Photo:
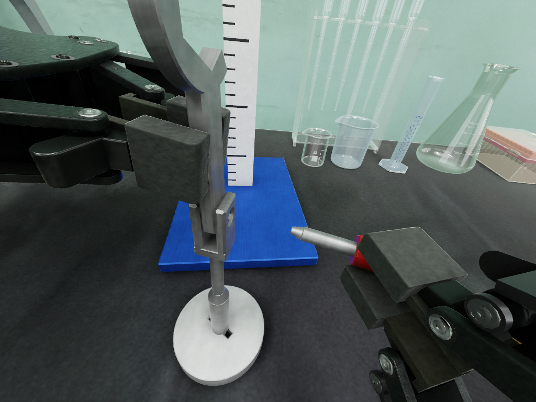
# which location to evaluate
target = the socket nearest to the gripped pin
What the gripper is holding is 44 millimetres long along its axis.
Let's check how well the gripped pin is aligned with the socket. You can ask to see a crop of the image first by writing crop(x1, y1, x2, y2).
crop(170, 140, 380, 350)
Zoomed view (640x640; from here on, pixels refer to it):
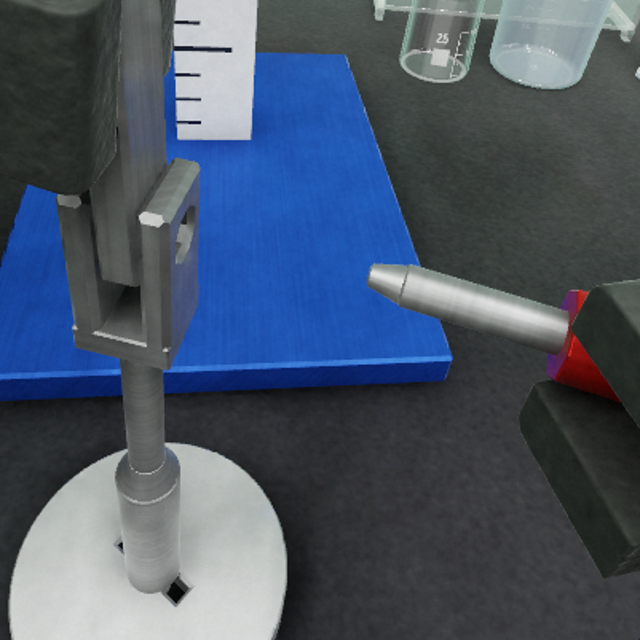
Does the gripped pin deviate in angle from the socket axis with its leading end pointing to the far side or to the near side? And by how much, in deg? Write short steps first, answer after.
If it were straight, the gripped pin would be seen about 92° from end-on
It's seen about 87° from end-on
Its back end leans 92 - 87 = 5° to the near side, so its leading end points to the far side
Answer: Far side, 5 deg
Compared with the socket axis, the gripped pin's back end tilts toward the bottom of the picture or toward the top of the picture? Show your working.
Leading end at [368, 274]
20 mm back along its center line: [545, 328]
If it were straight, that would be at [544, 315]
The difference has a component of 12.2 px toward the bottom of the picture
At about 9.1 px/mm, that's 12.2 / 9.1 = 1.3 mm
Its back end leans asin(1.3 / 20) = 4° that way, so its leading end points toward the top of the picture
Answer: Down
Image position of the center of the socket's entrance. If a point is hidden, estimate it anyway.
[184, 233]
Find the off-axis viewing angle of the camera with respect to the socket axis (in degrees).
76 deg
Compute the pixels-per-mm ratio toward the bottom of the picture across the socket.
8.5
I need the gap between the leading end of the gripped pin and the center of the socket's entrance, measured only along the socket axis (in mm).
22.0 mm
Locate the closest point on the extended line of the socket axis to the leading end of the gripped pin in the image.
[368, 276]
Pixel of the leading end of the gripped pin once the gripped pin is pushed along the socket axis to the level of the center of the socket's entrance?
[185, 231]
